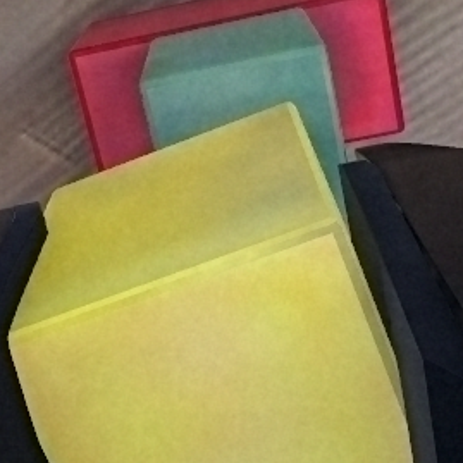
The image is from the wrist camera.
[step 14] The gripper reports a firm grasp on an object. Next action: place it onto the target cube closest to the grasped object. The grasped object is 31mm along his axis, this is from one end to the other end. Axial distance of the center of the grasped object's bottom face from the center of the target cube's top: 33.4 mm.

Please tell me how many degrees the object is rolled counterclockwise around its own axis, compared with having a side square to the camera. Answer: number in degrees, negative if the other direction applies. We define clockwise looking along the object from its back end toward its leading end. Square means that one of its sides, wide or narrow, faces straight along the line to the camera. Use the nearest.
18
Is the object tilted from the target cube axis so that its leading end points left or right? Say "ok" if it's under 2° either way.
ok
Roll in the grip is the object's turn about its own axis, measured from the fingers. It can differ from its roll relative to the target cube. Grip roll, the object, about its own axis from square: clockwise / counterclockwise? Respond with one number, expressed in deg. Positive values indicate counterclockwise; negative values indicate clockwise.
10
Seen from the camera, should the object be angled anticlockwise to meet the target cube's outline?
No
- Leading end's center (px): [216, 253]
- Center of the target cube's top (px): [249, 151]
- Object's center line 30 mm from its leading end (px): [227, 431]
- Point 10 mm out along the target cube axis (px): [253, 175]
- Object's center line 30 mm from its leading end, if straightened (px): [221, 432]
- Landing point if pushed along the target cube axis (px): [214, 151]
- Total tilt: 1°
